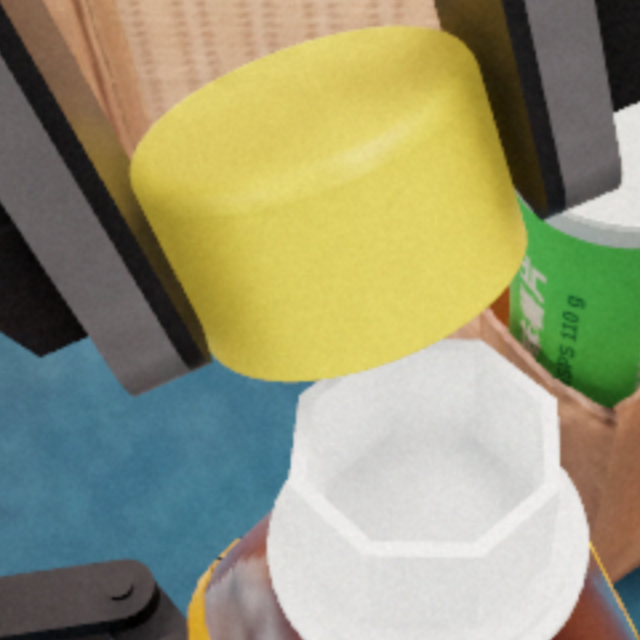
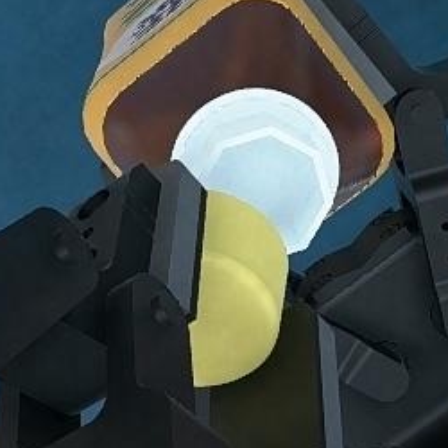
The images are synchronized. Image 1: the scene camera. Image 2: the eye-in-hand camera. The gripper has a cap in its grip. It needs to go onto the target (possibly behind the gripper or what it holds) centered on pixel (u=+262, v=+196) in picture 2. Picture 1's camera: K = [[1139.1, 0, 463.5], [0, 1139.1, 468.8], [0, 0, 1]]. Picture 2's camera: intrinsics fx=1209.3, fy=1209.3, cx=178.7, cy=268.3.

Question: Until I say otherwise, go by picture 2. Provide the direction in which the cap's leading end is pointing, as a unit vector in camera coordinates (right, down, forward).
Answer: [0.15, -0.62, 0.77]
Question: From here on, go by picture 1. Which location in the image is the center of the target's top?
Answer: (426, 440)
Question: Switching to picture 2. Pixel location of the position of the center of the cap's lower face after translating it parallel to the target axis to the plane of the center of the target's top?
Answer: (199, 248)
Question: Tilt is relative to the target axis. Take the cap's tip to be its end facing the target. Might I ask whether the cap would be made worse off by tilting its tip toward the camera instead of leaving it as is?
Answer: Yes
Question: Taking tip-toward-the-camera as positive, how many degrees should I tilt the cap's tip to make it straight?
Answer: -17.7 degrees
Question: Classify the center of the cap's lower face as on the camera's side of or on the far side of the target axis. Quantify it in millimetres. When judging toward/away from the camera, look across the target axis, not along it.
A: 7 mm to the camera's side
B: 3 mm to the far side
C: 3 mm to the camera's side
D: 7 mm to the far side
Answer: D
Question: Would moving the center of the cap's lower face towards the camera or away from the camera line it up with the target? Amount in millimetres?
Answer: Towards, 7 mm
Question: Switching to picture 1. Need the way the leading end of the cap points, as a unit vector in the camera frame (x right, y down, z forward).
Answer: [0.27, 0.74, 0.62]
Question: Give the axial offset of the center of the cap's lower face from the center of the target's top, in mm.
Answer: 6 mm
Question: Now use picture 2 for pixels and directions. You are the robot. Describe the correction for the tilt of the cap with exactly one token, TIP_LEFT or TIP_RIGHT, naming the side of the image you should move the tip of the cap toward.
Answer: TIP_LEFT
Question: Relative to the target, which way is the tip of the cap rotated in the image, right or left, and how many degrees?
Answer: Right, 14.1 degrees
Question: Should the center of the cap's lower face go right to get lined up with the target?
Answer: Yes
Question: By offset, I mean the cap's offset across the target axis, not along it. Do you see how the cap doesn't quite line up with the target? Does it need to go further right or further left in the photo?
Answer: It needs to go further right.
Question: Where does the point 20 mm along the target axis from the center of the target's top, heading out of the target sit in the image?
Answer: (273, 228)
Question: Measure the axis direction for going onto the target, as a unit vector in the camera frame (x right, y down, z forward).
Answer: [-0.03, -0.32, 0.95]
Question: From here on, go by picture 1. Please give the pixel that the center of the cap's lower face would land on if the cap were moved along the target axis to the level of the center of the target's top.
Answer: (367, 324)
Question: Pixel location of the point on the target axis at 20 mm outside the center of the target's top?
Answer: (421, 286)
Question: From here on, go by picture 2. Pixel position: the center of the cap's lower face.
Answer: (201, 259)
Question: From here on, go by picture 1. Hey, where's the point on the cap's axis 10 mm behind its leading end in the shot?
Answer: (326, 180)
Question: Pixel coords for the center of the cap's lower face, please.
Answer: (363, 277)
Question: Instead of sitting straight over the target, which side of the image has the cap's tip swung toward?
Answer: Right
